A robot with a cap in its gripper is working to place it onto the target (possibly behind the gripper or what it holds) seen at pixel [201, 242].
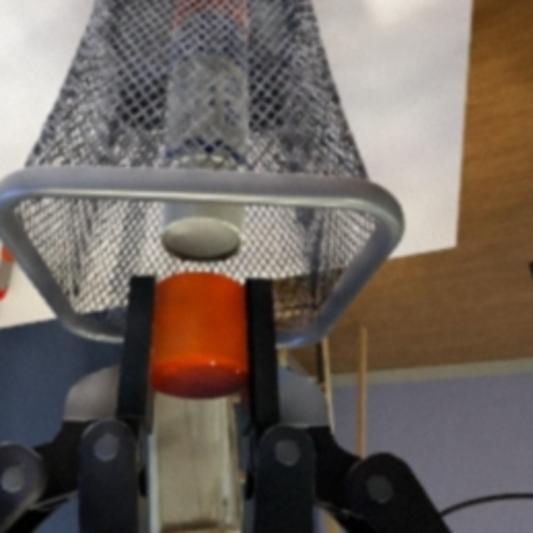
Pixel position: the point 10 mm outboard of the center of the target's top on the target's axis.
(200, 274)
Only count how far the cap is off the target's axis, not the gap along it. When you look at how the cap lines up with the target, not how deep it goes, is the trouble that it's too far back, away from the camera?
Yes
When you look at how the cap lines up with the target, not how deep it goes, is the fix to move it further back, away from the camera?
No
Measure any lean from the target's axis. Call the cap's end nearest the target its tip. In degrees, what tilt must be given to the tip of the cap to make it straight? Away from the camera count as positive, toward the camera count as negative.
-6.3°
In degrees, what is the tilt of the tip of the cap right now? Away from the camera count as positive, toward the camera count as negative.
+6.3°
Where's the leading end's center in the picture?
(199, 298)
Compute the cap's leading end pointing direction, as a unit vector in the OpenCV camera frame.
[0.03, -0.87, 0.50]
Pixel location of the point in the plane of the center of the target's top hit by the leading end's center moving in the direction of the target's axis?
(201, 250)
